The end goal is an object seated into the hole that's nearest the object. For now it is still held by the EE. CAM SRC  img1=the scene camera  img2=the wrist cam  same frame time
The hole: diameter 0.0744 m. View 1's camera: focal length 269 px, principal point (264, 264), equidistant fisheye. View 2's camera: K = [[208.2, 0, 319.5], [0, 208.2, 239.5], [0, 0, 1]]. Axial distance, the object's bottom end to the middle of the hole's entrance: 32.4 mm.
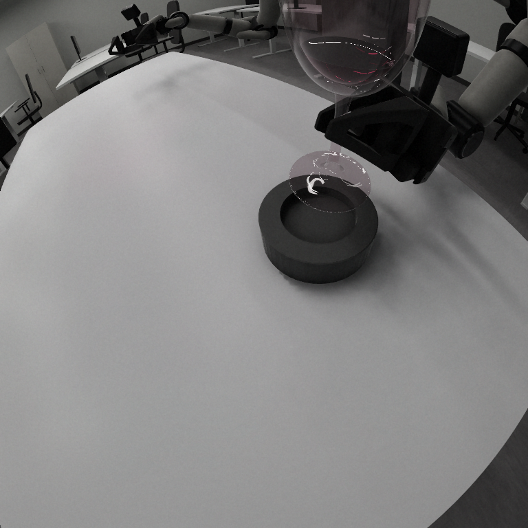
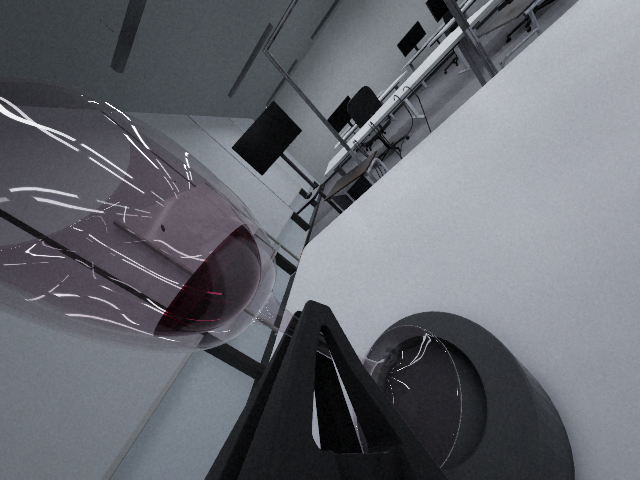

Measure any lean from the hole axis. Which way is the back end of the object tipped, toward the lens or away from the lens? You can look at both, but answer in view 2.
Away from the lens

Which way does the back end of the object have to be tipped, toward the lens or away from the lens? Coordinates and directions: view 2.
Toward the lens

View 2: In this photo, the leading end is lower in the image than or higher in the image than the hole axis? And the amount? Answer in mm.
Lower, 8 mm

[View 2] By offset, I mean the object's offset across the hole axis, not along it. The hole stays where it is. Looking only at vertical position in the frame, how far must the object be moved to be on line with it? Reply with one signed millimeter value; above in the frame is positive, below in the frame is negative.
+8 mm

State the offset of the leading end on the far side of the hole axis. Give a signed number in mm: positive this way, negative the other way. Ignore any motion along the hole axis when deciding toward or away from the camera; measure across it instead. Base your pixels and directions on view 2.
-11
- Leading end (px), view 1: (330, 180)
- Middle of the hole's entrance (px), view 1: (318, 212)
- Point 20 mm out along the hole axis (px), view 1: (319, 197)
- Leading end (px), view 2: (398, 388)
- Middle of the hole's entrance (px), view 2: (421, 389)
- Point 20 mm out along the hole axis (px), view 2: (403, 375)
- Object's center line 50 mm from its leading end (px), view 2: (329, 347)
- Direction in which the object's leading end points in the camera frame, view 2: [0.80, 0.57, 0.20]
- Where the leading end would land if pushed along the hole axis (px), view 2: (430, 412)
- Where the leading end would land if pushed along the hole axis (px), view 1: (327, 205)
